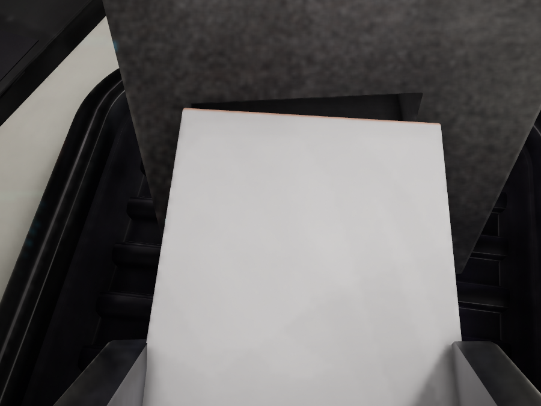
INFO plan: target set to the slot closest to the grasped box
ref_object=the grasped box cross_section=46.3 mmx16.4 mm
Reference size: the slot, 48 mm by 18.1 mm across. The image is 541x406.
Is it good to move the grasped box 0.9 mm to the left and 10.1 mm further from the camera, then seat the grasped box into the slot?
Not yet. Swing the grasped box's tail end 7° to the right, pivoting on its leading end. Then make that move, and slide it straight in.
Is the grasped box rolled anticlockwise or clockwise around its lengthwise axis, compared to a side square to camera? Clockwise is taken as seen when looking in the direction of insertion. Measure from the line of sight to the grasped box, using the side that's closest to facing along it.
Clockwise
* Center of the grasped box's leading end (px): (308,141)
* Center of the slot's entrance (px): (302,126)
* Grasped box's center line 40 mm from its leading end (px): (302,345)
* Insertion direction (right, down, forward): [-0.07, -0.83, 0.56]
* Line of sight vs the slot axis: 51°
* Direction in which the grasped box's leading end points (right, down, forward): [0.05, -0.84, 0.55]
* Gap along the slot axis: 11.9 mm
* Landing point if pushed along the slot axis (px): (303,94)
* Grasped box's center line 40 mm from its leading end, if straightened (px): (332,343)
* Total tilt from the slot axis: 7°
